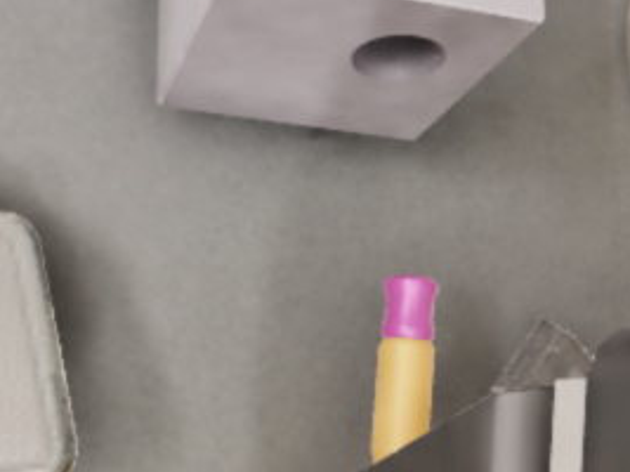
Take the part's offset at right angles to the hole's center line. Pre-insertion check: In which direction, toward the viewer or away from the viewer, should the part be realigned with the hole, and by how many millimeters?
Toward the viewer, 9.2 mm

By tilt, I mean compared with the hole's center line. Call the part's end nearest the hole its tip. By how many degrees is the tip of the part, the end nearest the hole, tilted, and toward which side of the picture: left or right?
5° to the right

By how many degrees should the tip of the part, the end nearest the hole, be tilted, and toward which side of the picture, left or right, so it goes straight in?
5° to the left

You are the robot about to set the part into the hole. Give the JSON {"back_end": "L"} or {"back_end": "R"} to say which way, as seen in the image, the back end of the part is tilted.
{"back_end": "L"}

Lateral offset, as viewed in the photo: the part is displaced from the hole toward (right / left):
Right

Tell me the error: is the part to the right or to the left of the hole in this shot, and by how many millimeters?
To the right, 1.3 millimeters

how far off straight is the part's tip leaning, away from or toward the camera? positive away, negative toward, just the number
-7°
